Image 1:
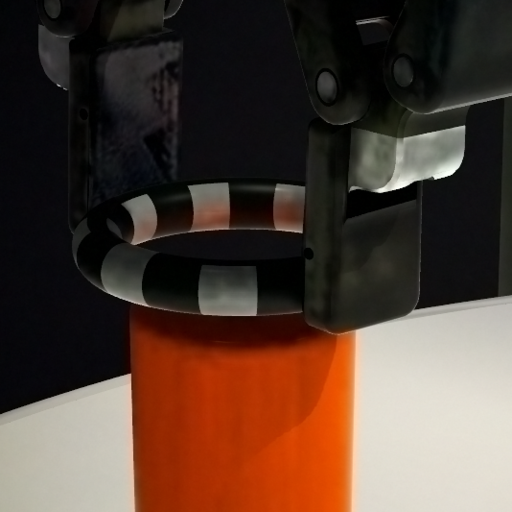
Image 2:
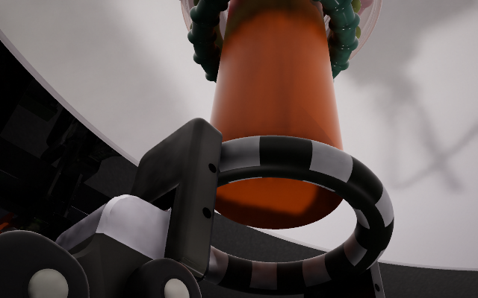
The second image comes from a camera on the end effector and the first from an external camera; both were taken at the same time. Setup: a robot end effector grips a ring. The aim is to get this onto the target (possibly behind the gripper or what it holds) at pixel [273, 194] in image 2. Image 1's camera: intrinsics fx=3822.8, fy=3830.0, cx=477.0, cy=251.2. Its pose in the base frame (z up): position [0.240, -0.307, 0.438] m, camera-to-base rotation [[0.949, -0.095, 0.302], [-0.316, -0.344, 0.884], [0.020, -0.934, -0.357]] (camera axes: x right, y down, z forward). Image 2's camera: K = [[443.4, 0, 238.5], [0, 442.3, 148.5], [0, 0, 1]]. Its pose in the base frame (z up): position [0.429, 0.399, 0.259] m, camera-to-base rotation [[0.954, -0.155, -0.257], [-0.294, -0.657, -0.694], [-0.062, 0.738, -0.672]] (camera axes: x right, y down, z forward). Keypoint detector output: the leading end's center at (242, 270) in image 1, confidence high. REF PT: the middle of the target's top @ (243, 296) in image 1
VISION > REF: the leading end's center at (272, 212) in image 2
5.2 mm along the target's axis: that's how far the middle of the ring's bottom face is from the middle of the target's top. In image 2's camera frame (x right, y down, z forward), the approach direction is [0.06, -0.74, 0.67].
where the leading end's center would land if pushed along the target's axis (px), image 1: (242, 297)
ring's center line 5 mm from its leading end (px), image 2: (272, 227)
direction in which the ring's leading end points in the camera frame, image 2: [0.06, -0.69, 0.72]
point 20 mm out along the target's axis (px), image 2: (272, 261)
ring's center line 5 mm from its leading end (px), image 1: (242, 243)
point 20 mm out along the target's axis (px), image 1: (243, 190)
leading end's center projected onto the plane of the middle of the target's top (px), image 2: (272, 196)
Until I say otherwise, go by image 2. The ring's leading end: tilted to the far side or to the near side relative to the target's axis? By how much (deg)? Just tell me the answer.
far side, 4°
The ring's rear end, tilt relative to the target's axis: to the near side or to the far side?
near side
